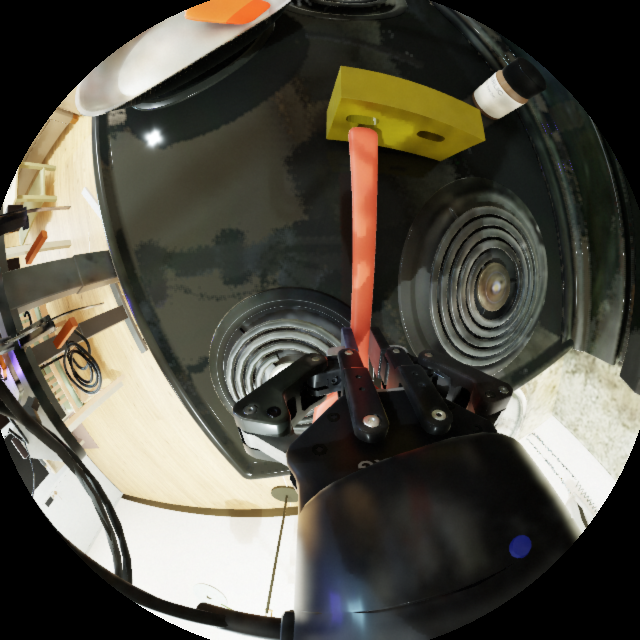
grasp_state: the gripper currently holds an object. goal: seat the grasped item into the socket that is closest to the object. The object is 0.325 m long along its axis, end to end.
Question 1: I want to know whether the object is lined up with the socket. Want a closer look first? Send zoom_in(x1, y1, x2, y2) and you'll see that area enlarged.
zoom_in(270, 70, 430, 230)
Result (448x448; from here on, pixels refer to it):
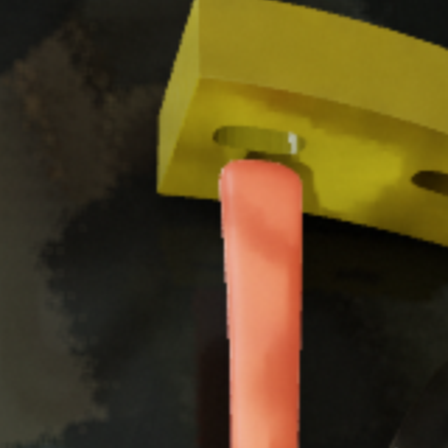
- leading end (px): (260, 164)
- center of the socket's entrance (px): (259, 139)
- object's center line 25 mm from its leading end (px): (263, 251)
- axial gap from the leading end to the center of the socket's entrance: 0.9 cm
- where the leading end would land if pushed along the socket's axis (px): (259, 135)
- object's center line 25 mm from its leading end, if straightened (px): (261, 249)
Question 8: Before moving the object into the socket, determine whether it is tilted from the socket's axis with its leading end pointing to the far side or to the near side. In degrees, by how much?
3.3° to the near side
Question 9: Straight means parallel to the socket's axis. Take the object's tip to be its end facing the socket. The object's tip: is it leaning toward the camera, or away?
toward
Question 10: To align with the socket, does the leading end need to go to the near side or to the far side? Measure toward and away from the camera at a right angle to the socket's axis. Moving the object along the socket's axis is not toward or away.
far side
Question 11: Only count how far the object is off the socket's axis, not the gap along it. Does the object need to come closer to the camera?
No.
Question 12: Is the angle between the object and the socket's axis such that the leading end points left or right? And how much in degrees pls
0.7° left
